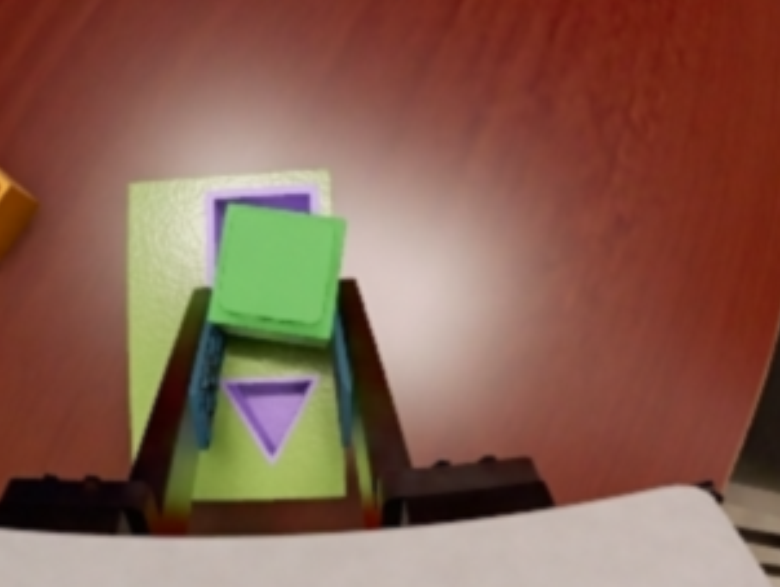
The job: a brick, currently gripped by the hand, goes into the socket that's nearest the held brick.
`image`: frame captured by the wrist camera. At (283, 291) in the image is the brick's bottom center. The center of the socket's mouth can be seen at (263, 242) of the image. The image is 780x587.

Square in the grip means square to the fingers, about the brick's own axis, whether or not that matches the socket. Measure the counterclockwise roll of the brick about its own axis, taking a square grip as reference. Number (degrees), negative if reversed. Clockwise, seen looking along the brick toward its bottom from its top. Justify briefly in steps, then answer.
Across its bottom, its midline runs from (235, 284) to (332, 299)
Square in the fingers, that would run from (234, 294) to (333, 288)
So it's rolled about 12° clockwise
Answer: -12
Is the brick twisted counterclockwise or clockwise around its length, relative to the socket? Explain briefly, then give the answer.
Across its bottom, its midline runs from (235, 284) to (332, 299)
Matched to the socket, that would run from (234, 294) to (333, 289)
So it's rolled about 11° clockwise
Answer: Clockwise
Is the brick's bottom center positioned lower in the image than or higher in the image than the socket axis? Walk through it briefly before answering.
Bottom at (283, 291), socket at (263, 242)
Gap along the axis ≈ 1.5 mm
Pushed straight in, it lands at (284, 292)
Its miss has a component of 50.2 px down in the image
Scale that way ≈ 3.03 px/mm
Offset = 50.2 / 3.03 = 16.6 mm
Answer: Lower
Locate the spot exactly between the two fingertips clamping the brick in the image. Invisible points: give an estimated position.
(276, 311)
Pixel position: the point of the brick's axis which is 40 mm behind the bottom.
(277, 268)
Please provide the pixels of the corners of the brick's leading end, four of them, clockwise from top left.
(243, 237), (339, 250), (325, 348), (227, 333)
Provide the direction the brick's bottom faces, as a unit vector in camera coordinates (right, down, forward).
[0.08, 0.13, 0.99]
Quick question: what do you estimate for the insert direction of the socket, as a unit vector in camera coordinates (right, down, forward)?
[0.08, 0.12, 0.99]
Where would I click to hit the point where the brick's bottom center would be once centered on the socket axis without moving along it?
(263, 241)
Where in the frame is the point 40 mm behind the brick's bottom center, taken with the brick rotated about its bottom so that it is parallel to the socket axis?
(277, 270)
